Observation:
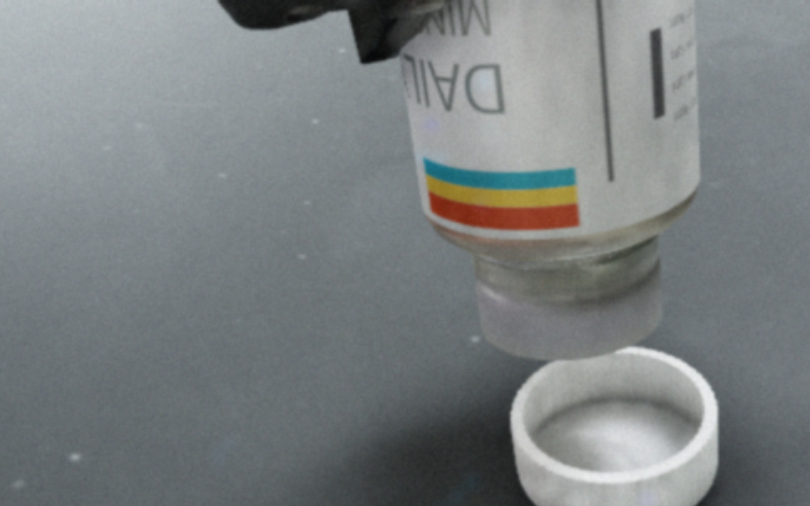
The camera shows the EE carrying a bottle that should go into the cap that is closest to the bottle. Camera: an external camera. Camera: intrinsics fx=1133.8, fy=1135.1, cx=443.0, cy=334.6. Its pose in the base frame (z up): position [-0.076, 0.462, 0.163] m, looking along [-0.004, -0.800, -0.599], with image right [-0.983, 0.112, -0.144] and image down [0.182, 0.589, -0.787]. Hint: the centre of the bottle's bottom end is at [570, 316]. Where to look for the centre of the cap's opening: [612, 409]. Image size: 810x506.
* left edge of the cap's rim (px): [521, 415]
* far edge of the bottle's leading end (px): [568, 278]
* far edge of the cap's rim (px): [606, 352]
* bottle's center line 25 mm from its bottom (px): [559, 194]
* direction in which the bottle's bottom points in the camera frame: [0.13, 0.88, 0.45]
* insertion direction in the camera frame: [0.14, 0.79, 0.60]
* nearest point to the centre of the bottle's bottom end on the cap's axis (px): [607, 344]
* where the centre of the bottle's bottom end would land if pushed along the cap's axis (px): [576, 379]
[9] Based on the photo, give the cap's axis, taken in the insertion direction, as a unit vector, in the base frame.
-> [0.00, 0.00, -1.00]
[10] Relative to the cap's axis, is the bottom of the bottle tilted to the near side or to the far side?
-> near side
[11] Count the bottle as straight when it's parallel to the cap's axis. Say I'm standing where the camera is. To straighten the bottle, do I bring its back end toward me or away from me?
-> Toward
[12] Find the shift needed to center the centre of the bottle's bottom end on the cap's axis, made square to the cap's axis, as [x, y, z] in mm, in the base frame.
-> [-4.8, 10.6, 0.0]
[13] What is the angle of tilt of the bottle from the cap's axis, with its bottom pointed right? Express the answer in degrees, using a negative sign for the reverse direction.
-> 0.0
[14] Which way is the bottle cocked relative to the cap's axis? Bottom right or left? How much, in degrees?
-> 0.0 deg
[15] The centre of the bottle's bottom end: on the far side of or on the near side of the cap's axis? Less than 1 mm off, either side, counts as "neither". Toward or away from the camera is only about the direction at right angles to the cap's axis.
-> far side
